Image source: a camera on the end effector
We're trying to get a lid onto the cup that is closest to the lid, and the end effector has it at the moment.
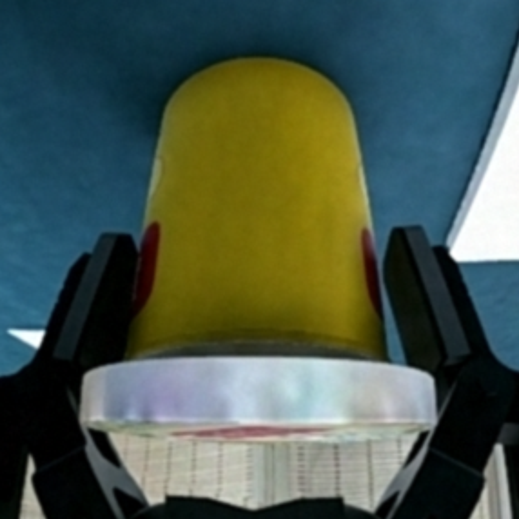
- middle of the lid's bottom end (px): (258, 394)
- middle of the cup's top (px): (256, 385)
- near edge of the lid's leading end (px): (258, 356)
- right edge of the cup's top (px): (389, 382)
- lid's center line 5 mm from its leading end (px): (258, 418)
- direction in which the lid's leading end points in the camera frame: [0.01, -0.90, 0.43]
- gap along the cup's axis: 7 mm
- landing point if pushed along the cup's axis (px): (258, 363)
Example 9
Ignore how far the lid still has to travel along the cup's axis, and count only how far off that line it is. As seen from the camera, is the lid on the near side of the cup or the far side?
near
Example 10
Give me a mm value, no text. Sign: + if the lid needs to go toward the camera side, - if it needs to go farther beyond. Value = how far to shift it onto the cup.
-19
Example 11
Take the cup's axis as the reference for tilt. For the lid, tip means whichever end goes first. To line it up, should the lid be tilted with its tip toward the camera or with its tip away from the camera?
Tilt it 5° with its tip away from the camera.
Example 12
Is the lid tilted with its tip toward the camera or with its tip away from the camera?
It's tilted 5° with its tip toward the camera.
